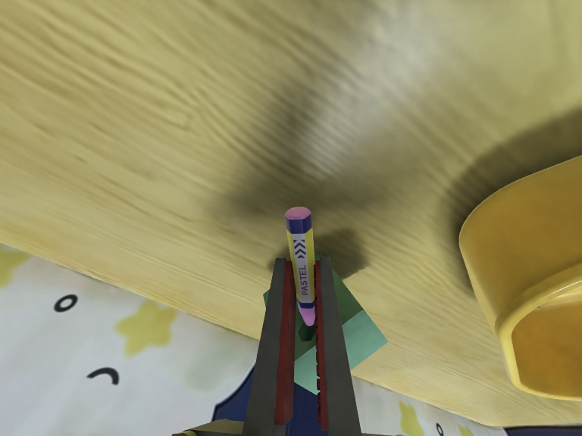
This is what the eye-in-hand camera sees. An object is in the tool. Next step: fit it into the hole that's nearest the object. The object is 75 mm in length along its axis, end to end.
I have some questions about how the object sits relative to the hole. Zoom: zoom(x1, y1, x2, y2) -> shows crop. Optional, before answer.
zoom(240, 250, 370, 380)
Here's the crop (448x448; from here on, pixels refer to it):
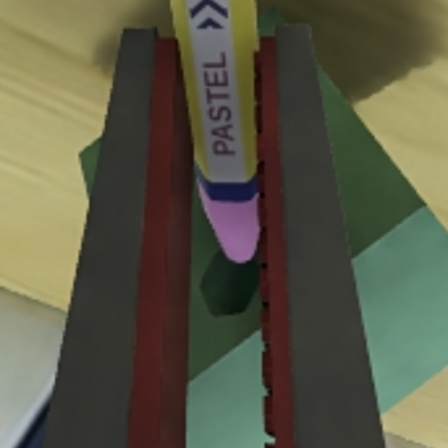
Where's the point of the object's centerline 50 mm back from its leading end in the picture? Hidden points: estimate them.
(215, 25)
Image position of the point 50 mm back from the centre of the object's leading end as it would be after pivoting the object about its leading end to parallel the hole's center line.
(62, 89)
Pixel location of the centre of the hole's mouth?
(229, 280)
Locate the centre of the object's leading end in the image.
(240, 250)
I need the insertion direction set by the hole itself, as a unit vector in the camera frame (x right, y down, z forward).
[0.54, 0.70, 0.47]
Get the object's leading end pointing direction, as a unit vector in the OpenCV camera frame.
[0.11, 0.88, 0.47]
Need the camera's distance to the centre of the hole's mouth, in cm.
14.0 cm
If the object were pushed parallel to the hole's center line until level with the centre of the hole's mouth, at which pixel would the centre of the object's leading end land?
(249, 258)
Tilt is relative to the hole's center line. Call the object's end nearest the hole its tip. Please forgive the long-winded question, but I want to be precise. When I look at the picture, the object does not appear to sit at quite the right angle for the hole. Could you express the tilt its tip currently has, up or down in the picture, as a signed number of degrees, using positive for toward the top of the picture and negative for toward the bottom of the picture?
-23.3°
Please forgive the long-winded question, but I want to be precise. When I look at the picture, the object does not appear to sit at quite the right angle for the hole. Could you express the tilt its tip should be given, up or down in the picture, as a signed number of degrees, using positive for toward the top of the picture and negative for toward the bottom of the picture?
+23.3°
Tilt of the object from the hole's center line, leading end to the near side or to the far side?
far side
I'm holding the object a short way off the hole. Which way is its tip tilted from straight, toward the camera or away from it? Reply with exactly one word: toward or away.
away
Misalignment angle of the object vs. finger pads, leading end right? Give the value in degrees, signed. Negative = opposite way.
-0.1
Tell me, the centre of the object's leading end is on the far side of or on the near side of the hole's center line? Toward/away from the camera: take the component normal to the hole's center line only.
near side
